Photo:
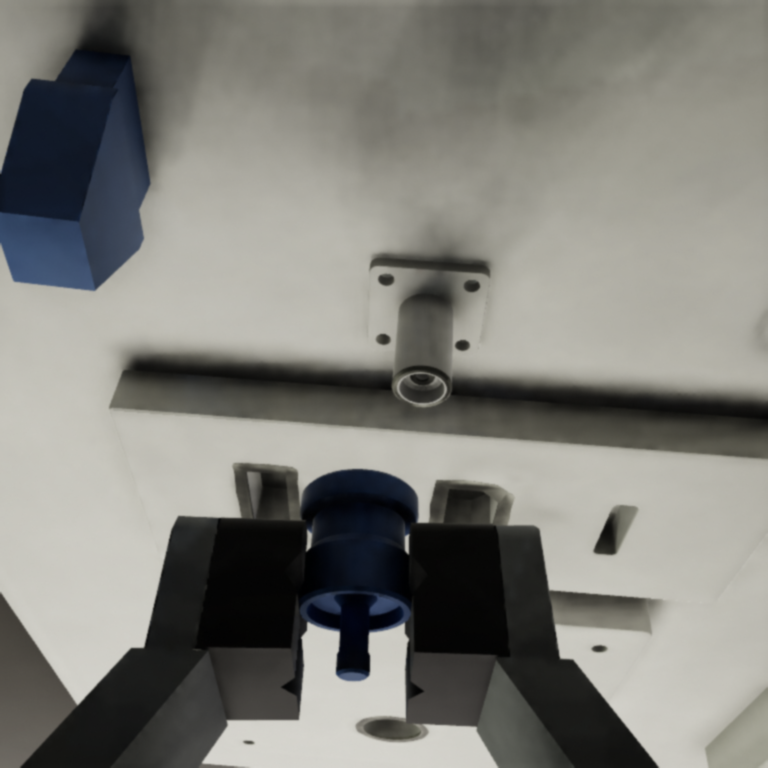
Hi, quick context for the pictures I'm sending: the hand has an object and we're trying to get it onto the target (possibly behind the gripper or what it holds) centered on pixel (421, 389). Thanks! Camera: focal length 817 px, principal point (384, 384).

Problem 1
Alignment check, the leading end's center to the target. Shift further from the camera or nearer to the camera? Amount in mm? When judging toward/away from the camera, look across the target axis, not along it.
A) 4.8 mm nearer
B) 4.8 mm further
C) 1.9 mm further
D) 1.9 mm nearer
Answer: D
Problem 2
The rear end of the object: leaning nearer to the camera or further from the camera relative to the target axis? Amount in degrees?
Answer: further, 4°
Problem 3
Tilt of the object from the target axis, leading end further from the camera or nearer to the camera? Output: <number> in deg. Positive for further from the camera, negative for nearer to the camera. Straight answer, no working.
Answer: -4
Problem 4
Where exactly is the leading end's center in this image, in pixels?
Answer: (360, 497)
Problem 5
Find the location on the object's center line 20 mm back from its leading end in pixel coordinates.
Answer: (353, 655)
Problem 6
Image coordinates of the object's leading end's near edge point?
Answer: (361, 466)
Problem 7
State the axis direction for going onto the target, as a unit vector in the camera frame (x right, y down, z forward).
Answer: [0.07, -0.75, 0.66]
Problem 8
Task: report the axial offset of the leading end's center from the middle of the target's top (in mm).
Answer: 17.3 mm
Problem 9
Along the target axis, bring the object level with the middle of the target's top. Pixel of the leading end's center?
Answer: (371, 393)
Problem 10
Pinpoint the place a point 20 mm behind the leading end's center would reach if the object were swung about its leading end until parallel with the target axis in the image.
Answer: (343, 650)
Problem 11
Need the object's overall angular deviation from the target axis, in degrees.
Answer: 5°
